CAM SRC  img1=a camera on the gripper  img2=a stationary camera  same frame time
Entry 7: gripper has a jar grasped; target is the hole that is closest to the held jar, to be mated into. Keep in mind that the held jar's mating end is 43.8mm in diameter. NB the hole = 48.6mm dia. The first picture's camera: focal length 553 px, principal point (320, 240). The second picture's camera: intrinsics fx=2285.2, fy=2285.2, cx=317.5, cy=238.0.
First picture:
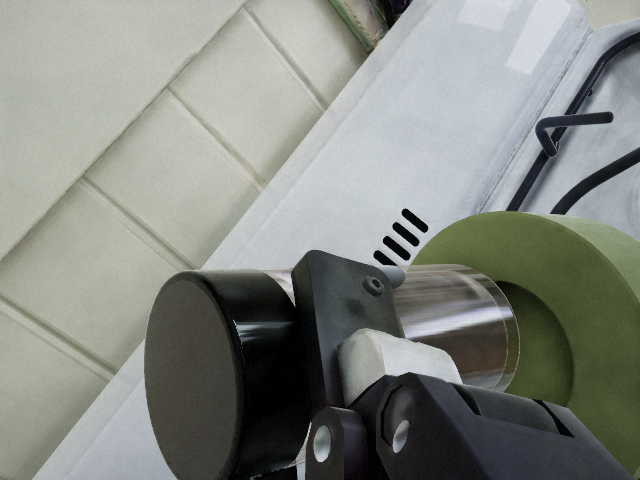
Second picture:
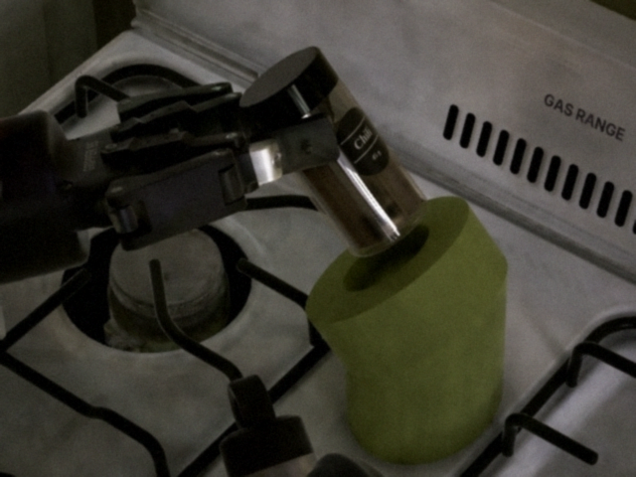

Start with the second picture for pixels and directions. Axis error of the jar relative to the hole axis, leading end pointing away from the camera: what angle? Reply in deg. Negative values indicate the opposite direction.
0

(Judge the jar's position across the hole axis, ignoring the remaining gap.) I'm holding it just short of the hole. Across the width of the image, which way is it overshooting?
To the right.

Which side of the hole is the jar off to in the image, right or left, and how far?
Right, 9.8 mm

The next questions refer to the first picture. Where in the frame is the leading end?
(458, 334)

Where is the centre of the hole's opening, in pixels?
(496, 358)

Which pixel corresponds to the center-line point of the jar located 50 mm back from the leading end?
(337, 354)

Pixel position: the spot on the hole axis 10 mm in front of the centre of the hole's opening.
(477, 362)

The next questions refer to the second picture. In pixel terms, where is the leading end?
(390, 229)

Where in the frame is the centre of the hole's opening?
(385, 257)

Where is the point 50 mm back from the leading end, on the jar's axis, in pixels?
(330, 146)

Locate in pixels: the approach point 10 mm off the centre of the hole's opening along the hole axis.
(373, 241)

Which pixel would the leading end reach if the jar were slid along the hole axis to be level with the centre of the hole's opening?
(403, 246)

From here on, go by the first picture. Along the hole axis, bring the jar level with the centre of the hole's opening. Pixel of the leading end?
(479, 331)
